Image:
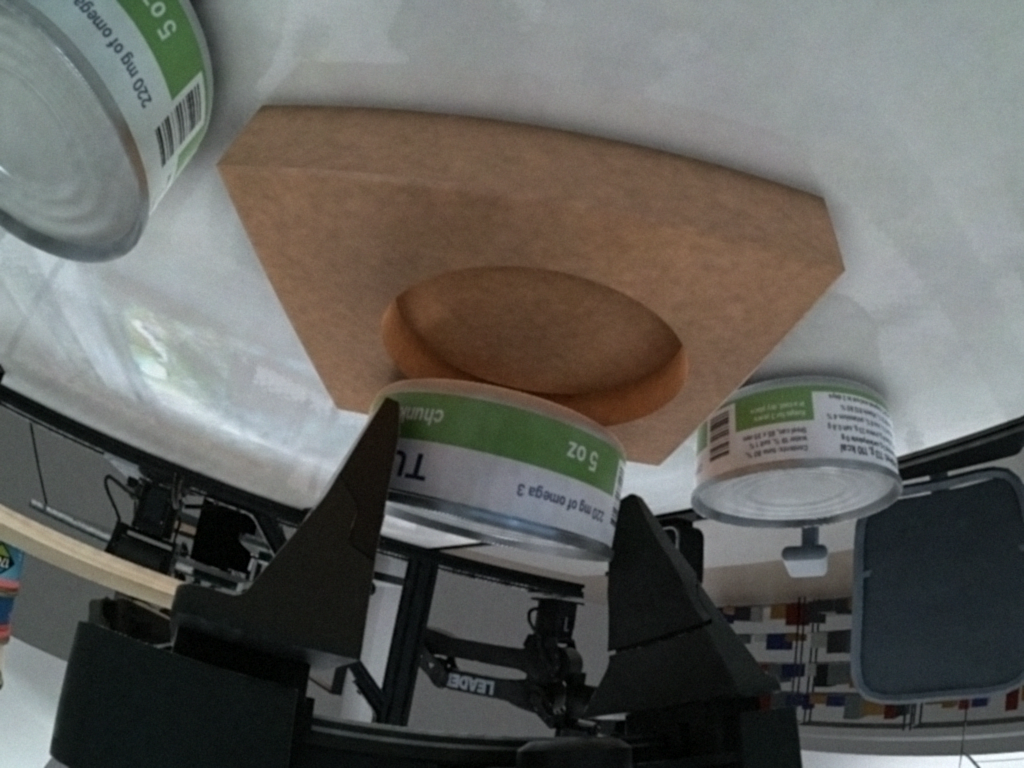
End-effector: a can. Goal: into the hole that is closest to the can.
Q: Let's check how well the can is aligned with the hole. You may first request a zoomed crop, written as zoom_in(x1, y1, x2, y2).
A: zoom_in(200, 60, 810, 670)
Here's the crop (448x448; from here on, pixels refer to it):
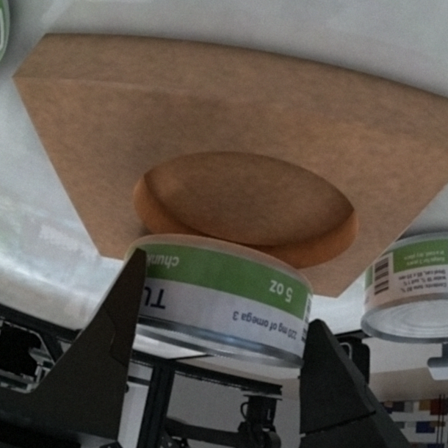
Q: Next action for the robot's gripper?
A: Tilt the can's tail end 3 deg to the right and 6 deg nearer to the camera, pivoting on its leading end. Shift the can 5.9 mm to the right and 31.3 mm nearer to the camera. Then slide it straight in.
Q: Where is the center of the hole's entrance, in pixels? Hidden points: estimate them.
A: (243, 225)
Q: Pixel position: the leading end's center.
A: (220, 270)
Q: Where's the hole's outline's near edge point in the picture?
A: (258, 154)
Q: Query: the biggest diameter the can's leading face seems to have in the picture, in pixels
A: 184
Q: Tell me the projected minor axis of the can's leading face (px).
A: 51
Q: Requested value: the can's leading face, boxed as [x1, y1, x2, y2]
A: [133, 231, 311, 297]
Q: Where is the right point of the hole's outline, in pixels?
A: (351, 245)
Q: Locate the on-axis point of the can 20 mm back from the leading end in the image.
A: (210, 313)
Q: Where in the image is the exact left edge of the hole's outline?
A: (134, 206)
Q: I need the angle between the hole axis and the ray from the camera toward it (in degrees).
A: 61
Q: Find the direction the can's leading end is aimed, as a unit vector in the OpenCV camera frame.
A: [0.22, -0.91, 0.35]
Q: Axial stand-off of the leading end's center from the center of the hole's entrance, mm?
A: 6.8 mm
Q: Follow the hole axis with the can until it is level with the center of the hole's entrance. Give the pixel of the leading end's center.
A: (223, 256)
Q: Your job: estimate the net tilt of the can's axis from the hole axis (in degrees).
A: 7
